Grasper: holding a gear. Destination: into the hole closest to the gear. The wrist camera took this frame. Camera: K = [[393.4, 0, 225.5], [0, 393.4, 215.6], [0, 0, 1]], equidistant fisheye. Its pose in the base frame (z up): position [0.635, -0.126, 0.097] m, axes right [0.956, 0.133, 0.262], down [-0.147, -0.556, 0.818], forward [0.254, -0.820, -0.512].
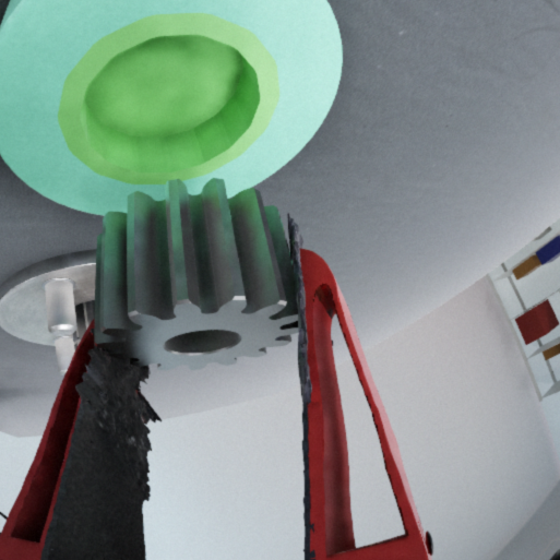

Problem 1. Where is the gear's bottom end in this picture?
(190, 238)
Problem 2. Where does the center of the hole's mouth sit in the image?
(172, 113)
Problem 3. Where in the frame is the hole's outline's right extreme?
(260, 93)
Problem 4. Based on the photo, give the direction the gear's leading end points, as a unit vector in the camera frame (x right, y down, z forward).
[-0.14, -0.80, 0.59]
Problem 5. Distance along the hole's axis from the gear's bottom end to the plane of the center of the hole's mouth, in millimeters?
29.7 mm
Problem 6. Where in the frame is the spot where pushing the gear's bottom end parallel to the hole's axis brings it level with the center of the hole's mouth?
(167, 146)
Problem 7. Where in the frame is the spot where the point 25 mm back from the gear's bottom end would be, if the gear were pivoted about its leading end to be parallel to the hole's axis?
(218, 341)
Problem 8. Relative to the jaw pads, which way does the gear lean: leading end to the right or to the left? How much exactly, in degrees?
0°
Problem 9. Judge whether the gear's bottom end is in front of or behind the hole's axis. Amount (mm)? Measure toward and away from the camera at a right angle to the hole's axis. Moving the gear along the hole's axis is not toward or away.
behind, 11.3 mm
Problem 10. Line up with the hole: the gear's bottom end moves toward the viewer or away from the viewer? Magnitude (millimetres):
toward, 11.3 mm
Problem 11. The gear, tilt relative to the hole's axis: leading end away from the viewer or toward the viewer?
away
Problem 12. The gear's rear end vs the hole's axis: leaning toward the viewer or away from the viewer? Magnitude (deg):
toward, 5°
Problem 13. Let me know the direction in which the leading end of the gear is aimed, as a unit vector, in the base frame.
[0.13, -0.05, -0.99]
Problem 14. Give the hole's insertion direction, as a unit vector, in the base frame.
[0.00, 0.00, -1.00]
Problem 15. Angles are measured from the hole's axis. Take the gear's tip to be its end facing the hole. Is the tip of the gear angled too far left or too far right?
Too far right
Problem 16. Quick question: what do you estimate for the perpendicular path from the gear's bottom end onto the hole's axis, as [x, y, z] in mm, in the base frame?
[1.1, 11.8, 0.0]
